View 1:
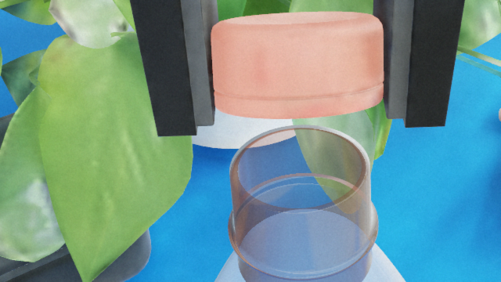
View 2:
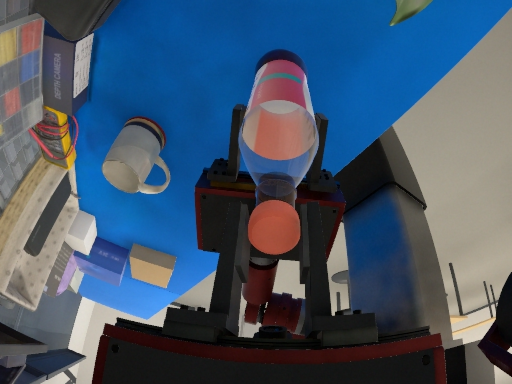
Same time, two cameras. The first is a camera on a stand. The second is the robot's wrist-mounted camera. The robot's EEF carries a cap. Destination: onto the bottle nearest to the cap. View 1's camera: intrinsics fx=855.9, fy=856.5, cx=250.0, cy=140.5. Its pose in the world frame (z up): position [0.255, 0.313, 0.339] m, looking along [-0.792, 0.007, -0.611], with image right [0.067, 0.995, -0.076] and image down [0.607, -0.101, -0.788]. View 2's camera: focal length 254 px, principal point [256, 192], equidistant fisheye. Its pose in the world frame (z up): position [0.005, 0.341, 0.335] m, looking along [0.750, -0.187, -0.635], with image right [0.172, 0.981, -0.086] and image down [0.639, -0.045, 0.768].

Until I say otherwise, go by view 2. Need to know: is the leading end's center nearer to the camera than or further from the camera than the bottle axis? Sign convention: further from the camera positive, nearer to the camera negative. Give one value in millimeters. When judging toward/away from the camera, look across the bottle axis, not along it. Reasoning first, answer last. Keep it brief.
View 2: leading end at [274, 221], bottle at [275, 210]
View 1: leading end at [298, 103], bottle at [299, 166]
Let g be the gap along the axis, d the offset away from view 2's camera, and s the offset to the right in view 2
s ≈ 0.1 mm
In view 2 it looks 6.3 mm out along the axis: 0.81 g + 0.58 d = 6.3
In view 1 it looks 11.1 mm out along the axis: 0.77 g - 0.64 d - 0.04 s = 11.1
Solving: g = 10.9 mm, d = -4.3 mm
So: -4.3

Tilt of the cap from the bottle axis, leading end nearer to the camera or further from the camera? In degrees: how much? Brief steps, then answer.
If it were straight, the cap would be seen about 57° from end-on
It's seen about 32° from end-on
Its tail end leans 57 - 32 = 25° nearer to the camera, so its leading end points further from the camera
So: further, 25 degrees

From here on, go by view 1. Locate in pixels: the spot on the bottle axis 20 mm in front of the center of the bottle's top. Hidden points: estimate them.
[294, 73]

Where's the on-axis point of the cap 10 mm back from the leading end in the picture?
[296, 46]

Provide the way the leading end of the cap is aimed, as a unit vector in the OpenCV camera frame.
[0.05, 0.97, 0.22]

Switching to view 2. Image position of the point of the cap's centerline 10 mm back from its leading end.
[274, 230]

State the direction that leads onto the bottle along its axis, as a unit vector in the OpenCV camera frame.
[0.09, -0.77, 0.63]

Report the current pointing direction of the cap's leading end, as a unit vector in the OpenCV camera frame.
[0.10, -0.42, 0.90]

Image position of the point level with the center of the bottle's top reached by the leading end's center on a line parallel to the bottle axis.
[275, 206]

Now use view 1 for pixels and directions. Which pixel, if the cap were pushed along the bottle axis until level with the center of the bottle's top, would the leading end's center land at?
[300, 151]

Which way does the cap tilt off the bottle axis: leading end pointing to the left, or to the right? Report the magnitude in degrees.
left, 1 degree

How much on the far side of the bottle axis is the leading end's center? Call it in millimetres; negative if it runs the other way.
4.3

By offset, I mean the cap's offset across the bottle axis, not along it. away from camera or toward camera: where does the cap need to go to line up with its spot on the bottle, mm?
toward camera, 4.3 mm
